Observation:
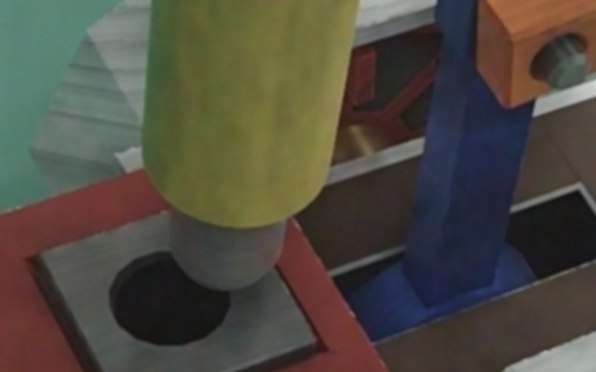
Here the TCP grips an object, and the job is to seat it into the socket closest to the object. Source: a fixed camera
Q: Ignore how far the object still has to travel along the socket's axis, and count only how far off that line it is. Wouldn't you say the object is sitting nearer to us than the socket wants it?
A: No
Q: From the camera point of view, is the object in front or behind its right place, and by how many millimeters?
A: Behind, 5.4 mm
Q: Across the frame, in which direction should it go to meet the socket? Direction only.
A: left
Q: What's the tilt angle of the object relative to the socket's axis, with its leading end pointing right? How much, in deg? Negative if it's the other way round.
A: -1.7
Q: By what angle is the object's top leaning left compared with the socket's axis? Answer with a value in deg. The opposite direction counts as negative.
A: -1.7
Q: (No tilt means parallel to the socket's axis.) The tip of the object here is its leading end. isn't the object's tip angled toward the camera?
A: no
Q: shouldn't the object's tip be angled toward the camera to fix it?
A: yes
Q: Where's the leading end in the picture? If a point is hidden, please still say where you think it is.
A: [224, 252]
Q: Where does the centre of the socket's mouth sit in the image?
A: [170, 297]
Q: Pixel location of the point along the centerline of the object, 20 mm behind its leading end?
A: [235, 157]
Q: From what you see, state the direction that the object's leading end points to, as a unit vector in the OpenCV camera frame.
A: [-0.24, 0.57, 0.79]
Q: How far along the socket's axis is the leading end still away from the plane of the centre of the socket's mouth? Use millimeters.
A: 2.8 mm
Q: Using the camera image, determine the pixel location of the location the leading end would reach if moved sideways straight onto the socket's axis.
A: [170, 284]
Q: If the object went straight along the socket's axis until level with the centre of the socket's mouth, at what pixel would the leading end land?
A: [223, 265]
